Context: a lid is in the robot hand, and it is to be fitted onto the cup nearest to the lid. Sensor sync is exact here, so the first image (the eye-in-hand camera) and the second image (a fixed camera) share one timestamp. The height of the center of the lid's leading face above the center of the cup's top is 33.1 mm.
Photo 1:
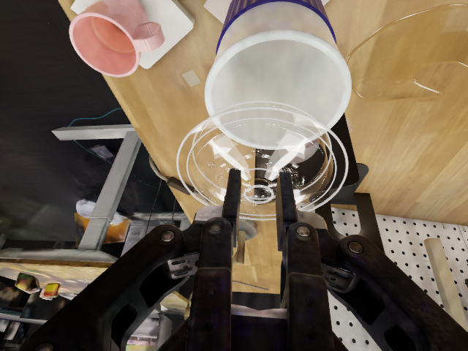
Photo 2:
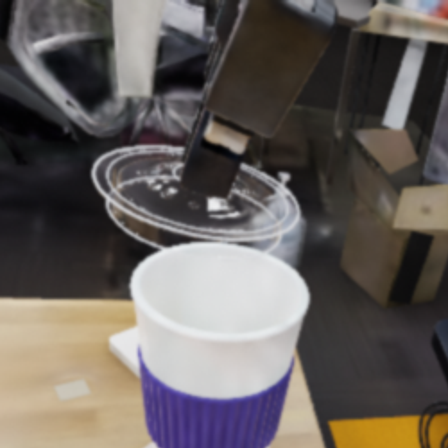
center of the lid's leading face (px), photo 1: (259, 158)
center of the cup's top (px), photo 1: (275, 104)
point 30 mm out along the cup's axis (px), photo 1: (275, 139)
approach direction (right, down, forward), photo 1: [0.07, -0.82, 0.57]
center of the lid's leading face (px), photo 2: (198, 216)
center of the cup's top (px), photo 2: (223, 284)
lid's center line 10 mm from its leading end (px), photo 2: (201, 197)
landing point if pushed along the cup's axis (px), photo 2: (196, 274)
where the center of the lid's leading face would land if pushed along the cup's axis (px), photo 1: (260, 120)
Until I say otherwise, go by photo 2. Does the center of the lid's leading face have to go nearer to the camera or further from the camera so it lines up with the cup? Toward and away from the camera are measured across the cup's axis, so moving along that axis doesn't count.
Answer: nearer
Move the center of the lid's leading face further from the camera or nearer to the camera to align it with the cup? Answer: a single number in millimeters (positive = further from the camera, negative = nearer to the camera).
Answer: -8.1
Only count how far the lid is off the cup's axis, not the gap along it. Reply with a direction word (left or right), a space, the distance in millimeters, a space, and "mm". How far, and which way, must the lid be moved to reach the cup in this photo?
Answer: right 13.9 mm
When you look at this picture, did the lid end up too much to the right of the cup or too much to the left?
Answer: left
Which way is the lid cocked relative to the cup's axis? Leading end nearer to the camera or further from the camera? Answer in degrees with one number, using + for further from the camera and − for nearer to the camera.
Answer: -1
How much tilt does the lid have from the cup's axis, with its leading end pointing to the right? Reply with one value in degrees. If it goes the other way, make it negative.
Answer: -5
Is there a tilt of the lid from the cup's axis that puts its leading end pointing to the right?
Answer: no
